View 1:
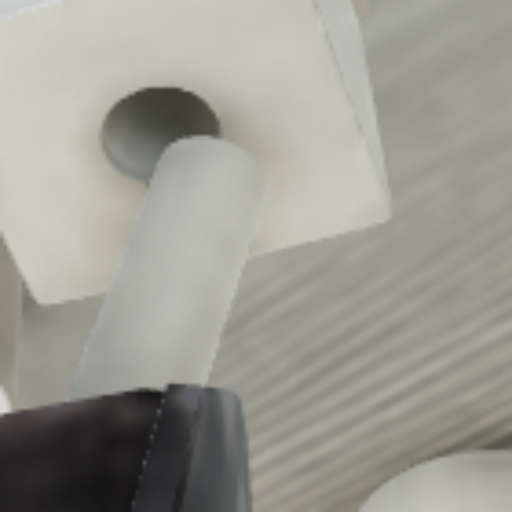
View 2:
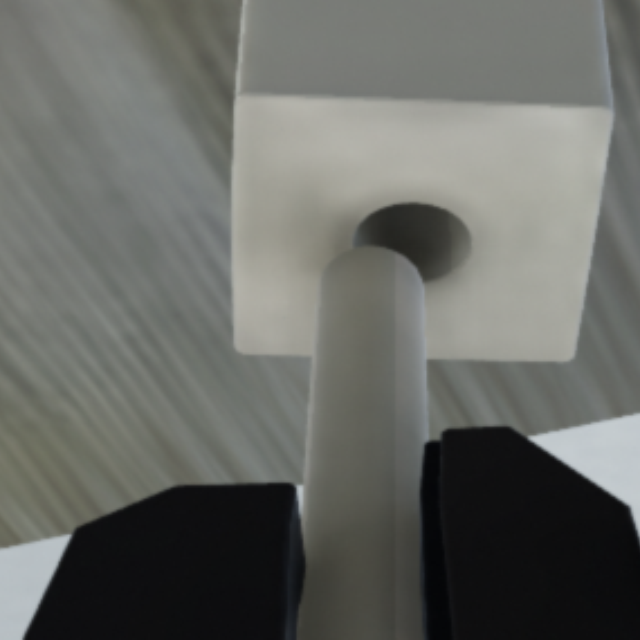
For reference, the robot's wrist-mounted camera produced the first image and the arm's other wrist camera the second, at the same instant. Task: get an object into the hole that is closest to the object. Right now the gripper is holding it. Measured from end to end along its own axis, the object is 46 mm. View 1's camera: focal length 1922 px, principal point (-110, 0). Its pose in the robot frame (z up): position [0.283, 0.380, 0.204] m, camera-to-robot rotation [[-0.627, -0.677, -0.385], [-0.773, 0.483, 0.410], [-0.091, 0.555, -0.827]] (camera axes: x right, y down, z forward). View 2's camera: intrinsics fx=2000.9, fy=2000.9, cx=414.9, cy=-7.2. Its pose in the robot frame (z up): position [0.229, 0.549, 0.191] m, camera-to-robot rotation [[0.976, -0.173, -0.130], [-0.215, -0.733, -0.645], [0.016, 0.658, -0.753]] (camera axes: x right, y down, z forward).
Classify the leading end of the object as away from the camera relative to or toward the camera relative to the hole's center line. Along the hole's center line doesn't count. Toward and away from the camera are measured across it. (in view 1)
Away

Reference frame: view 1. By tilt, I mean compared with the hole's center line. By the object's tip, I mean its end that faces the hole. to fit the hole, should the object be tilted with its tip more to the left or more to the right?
left

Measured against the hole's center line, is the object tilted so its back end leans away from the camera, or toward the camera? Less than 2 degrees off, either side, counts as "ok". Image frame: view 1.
Away

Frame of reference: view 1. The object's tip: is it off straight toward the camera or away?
Toward, by 6°.

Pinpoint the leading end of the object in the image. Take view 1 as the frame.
(214, 173)

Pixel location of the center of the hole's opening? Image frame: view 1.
(160, 136)

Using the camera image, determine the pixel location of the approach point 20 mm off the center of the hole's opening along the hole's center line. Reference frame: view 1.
(167, 312)

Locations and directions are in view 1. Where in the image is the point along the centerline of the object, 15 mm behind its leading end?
(162, 317)

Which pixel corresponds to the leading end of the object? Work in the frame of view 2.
(370, 290)

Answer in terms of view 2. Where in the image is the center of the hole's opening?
(412, 244)

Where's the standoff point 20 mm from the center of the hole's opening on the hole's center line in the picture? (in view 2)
(416, 452)

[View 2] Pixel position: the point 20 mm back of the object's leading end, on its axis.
(367, 438)

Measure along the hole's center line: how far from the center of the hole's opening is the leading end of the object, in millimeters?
2 mm

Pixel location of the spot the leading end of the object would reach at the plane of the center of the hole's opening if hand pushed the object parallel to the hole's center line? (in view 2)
(370, 269)

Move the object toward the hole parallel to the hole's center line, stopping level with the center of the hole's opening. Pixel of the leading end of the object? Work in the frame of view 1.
(212, 156)

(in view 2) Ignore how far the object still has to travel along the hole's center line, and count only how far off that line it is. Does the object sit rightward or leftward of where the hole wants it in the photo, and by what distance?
Leftward, 3 mm

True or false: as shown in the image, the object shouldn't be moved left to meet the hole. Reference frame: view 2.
True
